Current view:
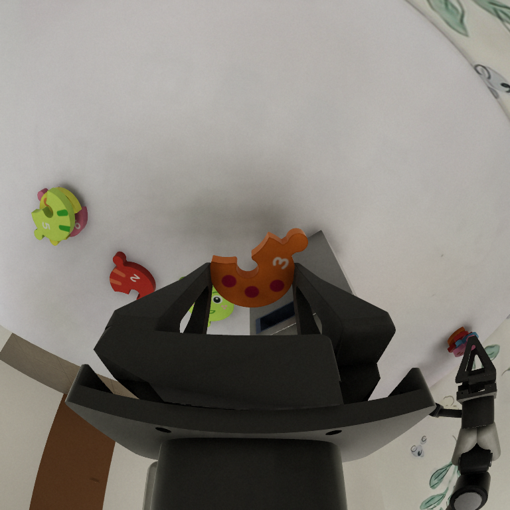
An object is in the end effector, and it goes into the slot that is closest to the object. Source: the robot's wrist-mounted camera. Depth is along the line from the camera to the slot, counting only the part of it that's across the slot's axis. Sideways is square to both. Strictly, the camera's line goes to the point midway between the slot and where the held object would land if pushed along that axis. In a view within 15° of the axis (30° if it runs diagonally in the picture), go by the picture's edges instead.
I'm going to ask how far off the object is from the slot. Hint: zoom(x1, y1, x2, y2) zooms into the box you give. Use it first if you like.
zoom(200, 210, 360, 370)
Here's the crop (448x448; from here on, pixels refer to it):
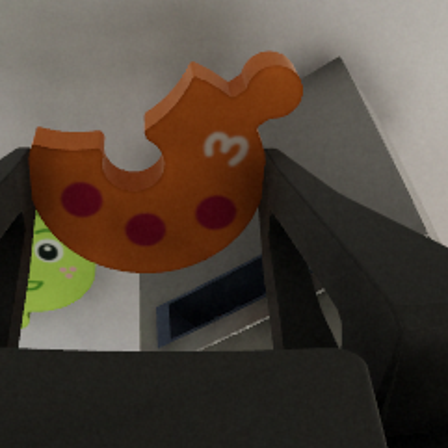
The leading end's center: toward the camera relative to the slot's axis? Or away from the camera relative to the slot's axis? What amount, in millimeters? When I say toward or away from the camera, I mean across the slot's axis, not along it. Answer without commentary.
Toward, 0.1 mm
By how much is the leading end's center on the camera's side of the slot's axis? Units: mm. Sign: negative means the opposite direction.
0.1
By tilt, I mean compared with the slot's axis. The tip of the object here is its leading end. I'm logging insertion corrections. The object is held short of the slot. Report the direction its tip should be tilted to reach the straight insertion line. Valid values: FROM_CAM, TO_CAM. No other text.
FROM_CAM
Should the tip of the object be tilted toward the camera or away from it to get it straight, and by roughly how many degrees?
Away from the camera, 5°
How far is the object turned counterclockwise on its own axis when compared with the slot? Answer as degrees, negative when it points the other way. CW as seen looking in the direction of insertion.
4
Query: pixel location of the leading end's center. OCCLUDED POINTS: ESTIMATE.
(210, 245)
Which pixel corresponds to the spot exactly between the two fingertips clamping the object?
(147, 173)
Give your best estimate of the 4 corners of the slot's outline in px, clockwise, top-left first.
(168, 304), (325, 222), (336, 257), (170, 339)
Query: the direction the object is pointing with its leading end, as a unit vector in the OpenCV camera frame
[0.58, 0.72, 0.38]
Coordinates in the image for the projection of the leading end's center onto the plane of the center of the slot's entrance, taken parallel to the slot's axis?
(246, 284)
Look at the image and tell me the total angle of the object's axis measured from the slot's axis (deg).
6°
